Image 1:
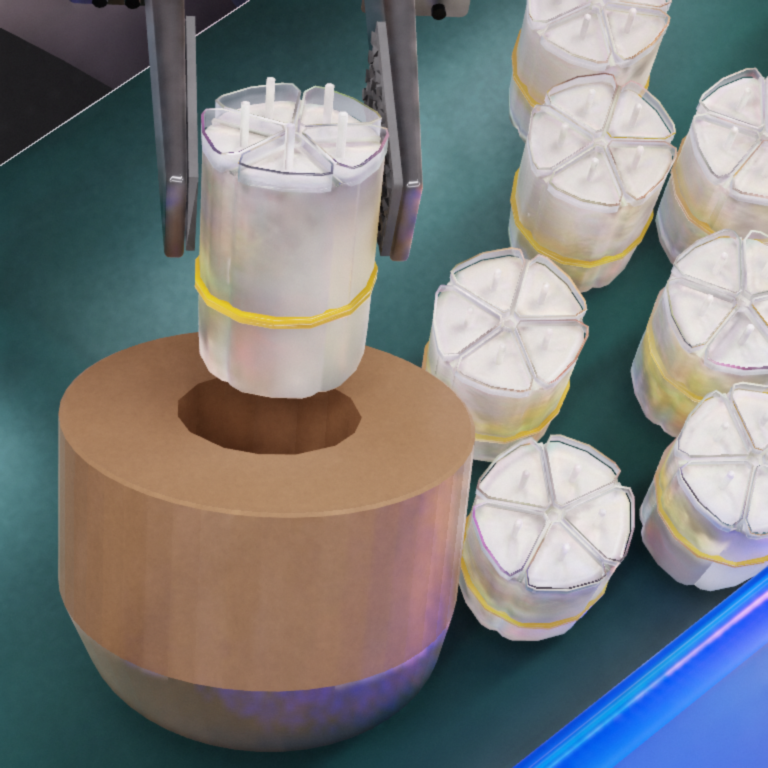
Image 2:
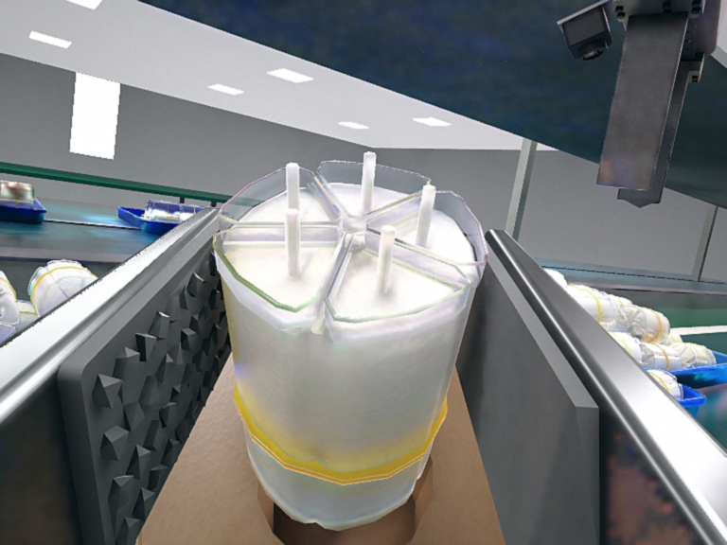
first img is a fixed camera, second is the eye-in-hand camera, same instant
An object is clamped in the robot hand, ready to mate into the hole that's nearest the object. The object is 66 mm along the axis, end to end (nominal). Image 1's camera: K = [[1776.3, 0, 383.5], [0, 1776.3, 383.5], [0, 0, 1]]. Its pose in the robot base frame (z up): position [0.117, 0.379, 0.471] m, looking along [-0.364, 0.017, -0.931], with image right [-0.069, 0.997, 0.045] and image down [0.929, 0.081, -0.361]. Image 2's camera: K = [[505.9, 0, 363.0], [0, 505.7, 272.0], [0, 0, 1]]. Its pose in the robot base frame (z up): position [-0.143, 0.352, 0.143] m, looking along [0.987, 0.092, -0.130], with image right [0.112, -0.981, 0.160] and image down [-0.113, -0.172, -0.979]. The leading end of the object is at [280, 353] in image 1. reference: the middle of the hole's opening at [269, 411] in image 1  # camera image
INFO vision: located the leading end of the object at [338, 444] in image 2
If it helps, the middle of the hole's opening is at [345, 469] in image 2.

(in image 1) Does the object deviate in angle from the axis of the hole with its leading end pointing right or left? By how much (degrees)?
0°
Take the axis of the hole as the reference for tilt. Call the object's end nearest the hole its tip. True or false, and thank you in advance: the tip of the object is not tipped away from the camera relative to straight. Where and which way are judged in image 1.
False
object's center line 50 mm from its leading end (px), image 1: [292, 164]
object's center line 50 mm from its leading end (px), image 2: [349, 271]
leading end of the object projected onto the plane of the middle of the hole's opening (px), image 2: [338, 467]
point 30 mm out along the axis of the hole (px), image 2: [347, 419]
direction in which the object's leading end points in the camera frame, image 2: [-0.07, 0.77, 0.64]
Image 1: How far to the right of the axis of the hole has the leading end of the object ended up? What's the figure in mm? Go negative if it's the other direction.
1.7
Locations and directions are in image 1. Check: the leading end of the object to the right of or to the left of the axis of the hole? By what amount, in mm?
right, 1.7 mm
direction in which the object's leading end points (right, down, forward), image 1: [-0.09, 0.80, 0.59]
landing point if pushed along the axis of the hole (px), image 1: [276, 412]
